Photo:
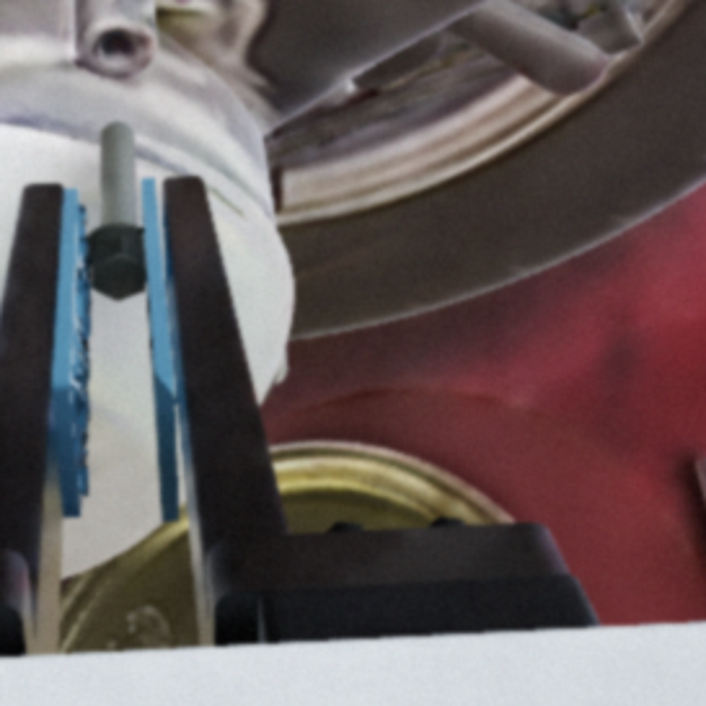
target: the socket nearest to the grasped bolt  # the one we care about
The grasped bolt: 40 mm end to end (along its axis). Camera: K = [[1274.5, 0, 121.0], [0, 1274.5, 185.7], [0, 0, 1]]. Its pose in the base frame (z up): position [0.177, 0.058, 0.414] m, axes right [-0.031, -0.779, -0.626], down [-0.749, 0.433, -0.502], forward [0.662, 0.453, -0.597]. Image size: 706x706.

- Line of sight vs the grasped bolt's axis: 32°
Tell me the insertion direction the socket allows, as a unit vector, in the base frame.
[1.00, -0.01, 0.00]
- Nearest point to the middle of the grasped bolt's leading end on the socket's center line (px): [118, 121]
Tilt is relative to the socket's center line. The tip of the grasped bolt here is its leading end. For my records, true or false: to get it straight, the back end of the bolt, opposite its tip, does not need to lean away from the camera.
False
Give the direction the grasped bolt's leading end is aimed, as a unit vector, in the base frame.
[0.97, 0.14, -0.20]
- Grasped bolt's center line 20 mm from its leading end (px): [118, 201]
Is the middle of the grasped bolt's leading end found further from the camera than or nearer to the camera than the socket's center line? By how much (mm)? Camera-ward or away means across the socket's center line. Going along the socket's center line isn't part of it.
Further, 3.1 mm
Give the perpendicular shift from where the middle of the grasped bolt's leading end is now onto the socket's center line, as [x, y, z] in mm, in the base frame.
[0.0, -2.1, 2.3]
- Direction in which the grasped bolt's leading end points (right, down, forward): [-0.01, -0.57, 0.82]
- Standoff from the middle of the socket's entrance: 17.9 mm
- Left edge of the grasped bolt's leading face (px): [100, 135]
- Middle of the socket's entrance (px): [116, 50]
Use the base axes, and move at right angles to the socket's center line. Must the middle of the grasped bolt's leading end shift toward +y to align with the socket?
No
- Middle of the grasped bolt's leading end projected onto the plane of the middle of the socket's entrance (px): [115, 63]
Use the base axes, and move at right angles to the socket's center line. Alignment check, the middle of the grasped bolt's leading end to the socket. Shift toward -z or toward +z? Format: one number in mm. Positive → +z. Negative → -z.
2.3
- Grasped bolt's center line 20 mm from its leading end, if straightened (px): [120, 223]
